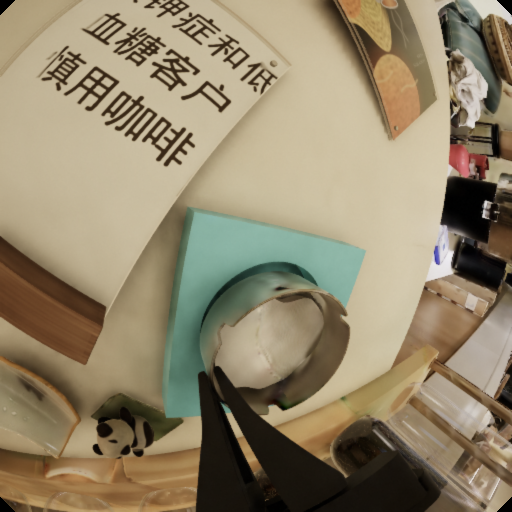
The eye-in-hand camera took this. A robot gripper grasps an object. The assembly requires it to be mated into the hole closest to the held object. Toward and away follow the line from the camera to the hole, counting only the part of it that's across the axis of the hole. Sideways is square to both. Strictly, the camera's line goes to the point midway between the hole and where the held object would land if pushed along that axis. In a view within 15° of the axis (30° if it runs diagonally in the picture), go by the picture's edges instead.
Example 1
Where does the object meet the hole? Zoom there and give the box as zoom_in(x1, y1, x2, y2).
zoom_in(150, 190, 360, 400)
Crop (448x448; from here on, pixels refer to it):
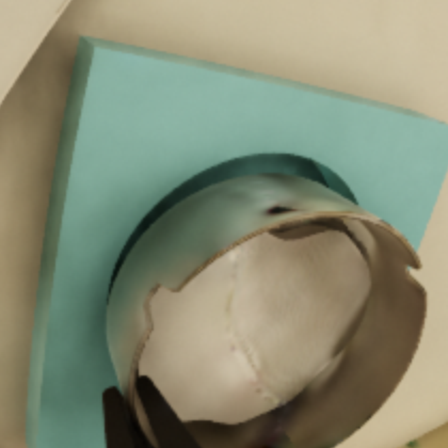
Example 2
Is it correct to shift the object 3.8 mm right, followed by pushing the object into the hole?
No. Swing the object's back end 5° farther from the camera, pivoting on its leading end. Then make that move, and guide it straight in.
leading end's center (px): (247, 306)
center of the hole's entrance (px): (249, 288)
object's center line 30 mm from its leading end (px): (296, 367)
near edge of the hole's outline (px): (173, 189)
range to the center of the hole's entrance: 15.3 cm
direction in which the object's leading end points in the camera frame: [-0.36, -0.23, 0.90]
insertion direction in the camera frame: [-0.40, -0.30, 0.86]
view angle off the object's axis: 40°
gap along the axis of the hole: 5.0 mm
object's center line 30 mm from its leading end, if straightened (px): (300, 372)
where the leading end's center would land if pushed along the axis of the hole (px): (239, 297)
